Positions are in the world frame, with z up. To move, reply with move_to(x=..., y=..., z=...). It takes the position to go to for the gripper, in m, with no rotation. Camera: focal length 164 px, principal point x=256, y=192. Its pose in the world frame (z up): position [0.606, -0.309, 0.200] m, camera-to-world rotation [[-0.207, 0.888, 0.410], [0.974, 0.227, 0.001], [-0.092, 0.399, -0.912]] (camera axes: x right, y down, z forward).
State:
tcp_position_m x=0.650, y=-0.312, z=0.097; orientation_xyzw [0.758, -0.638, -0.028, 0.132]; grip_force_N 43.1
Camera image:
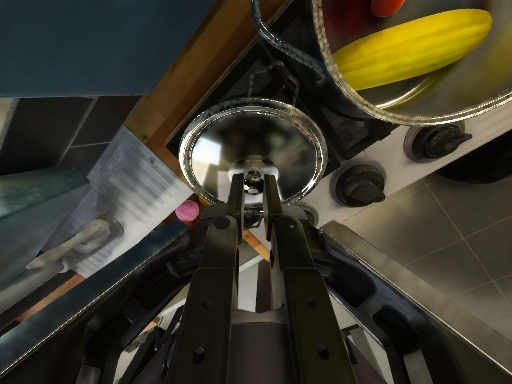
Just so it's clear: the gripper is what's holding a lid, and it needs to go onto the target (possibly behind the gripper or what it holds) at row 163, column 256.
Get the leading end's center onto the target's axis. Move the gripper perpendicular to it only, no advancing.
move_to(x=0.650, y=-0.312, z=0.097)

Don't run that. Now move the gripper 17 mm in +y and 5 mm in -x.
move_to(x=0.645, y=-0.295, z=0.097)
